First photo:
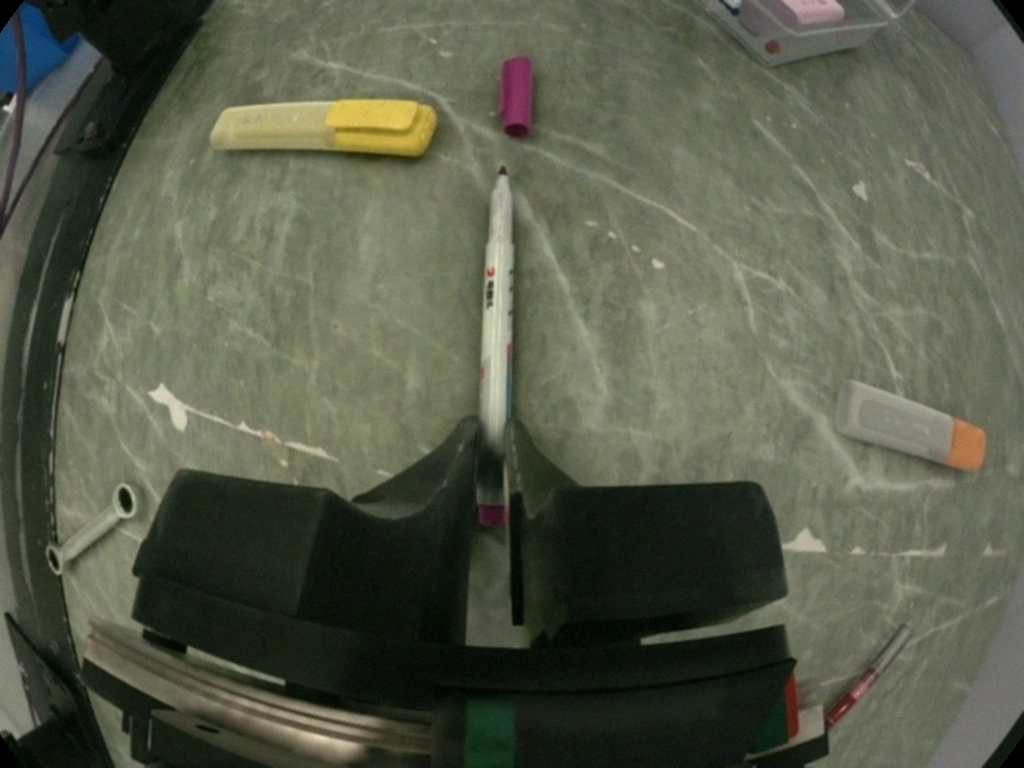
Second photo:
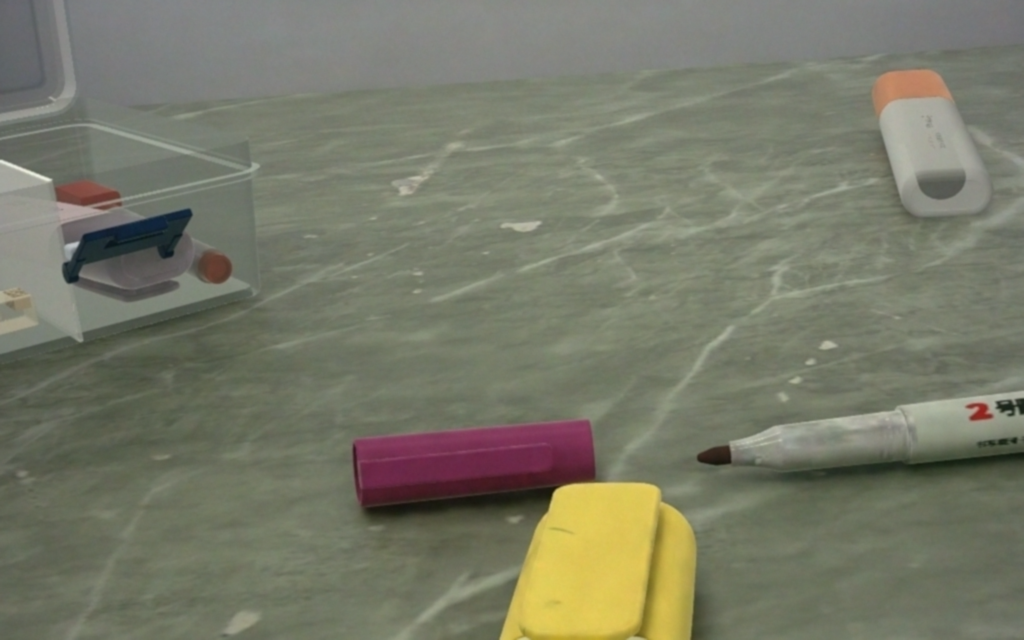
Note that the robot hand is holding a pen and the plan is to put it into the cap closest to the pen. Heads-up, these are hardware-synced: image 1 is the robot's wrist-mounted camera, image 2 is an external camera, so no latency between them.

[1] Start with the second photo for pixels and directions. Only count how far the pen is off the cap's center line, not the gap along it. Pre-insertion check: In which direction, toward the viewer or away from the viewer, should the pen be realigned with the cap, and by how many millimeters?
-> Away from the viewer, 4.1 mm
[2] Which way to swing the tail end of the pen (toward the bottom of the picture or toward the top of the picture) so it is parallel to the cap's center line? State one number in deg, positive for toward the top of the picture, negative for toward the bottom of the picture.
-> -0.7
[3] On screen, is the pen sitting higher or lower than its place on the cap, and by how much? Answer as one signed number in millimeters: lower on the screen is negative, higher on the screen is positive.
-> -3.2 mm
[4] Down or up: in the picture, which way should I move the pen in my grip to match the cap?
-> up
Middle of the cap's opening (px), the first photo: x=516, y=130
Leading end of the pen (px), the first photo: x=503, y=165
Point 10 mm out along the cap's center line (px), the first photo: x=516, y=149
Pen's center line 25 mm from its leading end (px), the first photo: x=500, y=220
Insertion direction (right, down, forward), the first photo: [0.03, -1.00, 0.05]
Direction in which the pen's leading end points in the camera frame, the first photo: [0.03, -1.00, 0.06]
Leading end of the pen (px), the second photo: x=696, y=458
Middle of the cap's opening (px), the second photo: x=592, y=449
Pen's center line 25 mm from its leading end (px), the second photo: x=843, y=441
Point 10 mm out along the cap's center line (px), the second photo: x=649, y=444
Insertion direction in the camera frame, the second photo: [-1.00, 0.10, -0.01]
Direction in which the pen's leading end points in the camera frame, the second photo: [-0.99, 0.11, -0.01]
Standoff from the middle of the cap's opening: 17.2 mm
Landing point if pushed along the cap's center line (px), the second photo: x=595, y=468
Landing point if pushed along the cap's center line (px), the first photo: x=504, y=132
